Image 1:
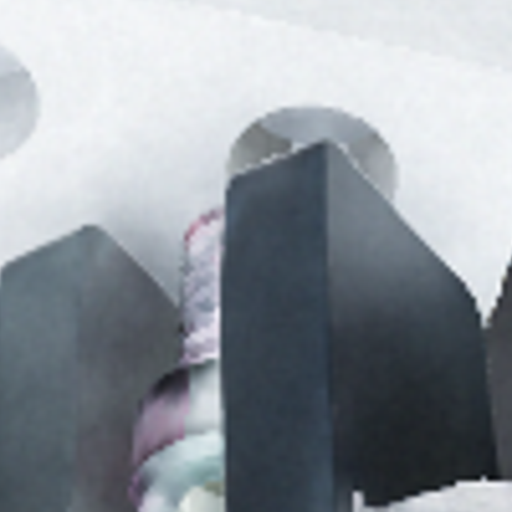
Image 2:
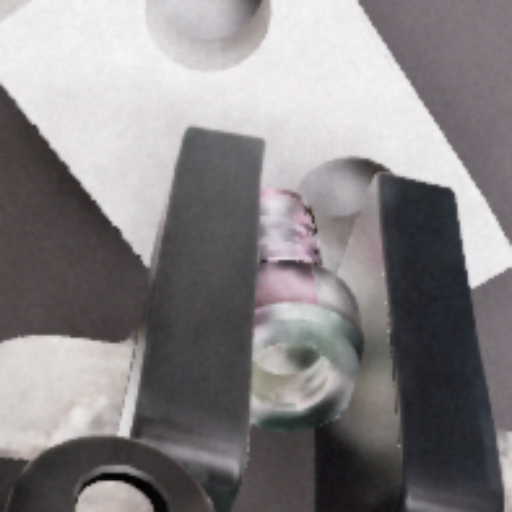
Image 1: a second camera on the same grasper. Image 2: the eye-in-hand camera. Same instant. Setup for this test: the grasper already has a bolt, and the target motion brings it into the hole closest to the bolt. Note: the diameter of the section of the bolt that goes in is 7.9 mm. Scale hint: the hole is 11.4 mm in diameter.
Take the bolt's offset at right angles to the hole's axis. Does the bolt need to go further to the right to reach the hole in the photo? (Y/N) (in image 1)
Y

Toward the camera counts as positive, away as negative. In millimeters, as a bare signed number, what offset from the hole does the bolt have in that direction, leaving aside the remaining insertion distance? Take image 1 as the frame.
-6

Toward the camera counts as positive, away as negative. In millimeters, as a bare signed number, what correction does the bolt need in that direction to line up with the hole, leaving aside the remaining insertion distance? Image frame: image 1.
6

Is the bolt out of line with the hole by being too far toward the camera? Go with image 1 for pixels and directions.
No
